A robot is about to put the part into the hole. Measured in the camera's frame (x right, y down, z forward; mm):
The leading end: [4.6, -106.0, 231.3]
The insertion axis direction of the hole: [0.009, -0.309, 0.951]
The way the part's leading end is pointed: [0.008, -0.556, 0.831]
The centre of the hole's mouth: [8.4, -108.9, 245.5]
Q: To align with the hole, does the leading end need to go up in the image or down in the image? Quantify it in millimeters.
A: 1.5 mm down
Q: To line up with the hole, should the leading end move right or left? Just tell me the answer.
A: right
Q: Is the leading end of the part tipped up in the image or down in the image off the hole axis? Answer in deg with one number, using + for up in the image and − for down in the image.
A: +15.8
